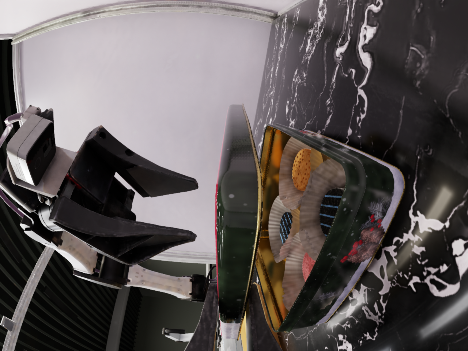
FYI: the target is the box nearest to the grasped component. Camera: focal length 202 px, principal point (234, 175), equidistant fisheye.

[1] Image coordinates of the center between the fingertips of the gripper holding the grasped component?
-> (232, 292)
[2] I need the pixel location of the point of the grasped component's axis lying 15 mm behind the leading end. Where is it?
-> (226, 218)
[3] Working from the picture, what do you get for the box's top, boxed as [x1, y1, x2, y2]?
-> [245, 121, 355, 337]
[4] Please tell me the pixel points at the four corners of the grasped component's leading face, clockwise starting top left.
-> (244, 100), (269, 195), (239, 344), (238, 223)
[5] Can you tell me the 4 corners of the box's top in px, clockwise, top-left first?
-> (265, 121), (355, 165), (273, 337), (245, 234)
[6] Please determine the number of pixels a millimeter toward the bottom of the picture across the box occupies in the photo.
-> 1.0
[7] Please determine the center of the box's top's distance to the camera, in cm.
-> 20.3 cm
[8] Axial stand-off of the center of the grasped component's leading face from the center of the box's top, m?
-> 0.0334 m
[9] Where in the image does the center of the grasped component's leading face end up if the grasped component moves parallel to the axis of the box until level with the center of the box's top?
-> (278, 219)
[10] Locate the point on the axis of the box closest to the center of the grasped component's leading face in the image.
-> (239, 218)
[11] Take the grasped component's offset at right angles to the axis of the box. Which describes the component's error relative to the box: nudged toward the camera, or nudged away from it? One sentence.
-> It's nudged toward the camera.
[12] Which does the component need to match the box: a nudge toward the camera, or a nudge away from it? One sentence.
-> It needs a nudge away from the camera.
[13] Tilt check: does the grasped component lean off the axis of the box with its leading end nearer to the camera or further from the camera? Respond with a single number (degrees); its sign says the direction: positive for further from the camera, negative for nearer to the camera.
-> -9
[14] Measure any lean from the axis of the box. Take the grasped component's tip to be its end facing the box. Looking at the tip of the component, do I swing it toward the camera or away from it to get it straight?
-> Away
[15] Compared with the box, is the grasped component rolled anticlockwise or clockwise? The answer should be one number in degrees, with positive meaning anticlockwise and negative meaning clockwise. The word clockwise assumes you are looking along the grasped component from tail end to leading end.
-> -9
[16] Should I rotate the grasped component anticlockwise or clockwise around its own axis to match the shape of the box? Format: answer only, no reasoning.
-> anticlockwise
